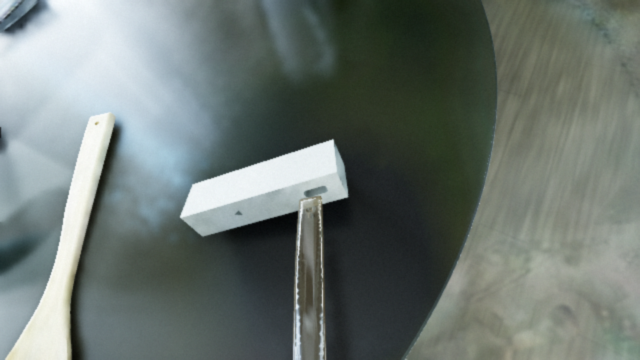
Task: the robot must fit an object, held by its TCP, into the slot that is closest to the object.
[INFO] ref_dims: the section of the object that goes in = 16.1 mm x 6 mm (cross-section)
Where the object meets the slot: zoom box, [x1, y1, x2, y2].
[270, 130, 390, 250]
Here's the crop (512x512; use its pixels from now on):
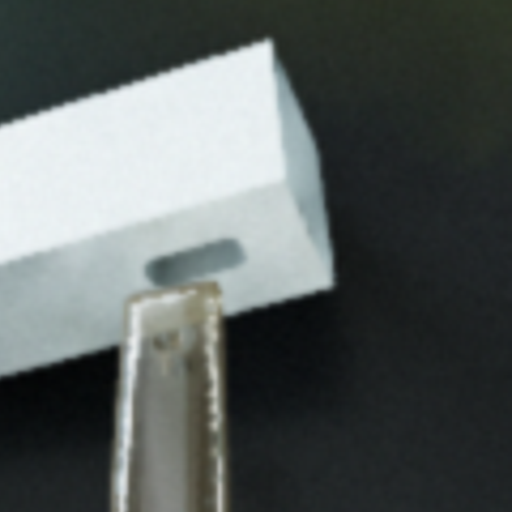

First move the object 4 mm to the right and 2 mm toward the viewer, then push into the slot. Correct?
No. Swing the object's back end 6 degrees away from the viewer, pivoting on its leading end. Turn it 8 degrees anticlockwise, as seen from its back end. Then make that move, and push it straight in.
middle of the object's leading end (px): (173, 294)
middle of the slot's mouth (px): (195, 263)
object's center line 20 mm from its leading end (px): (172, 385)
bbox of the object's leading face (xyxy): [125, 275, 221, 312]
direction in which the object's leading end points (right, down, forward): [-0.02, -0.62, 0.78]
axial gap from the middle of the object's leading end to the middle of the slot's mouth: 5 mm
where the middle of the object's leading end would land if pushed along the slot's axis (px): (173, 272)
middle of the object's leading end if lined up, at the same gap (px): (195, 284)
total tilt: 6 degrees
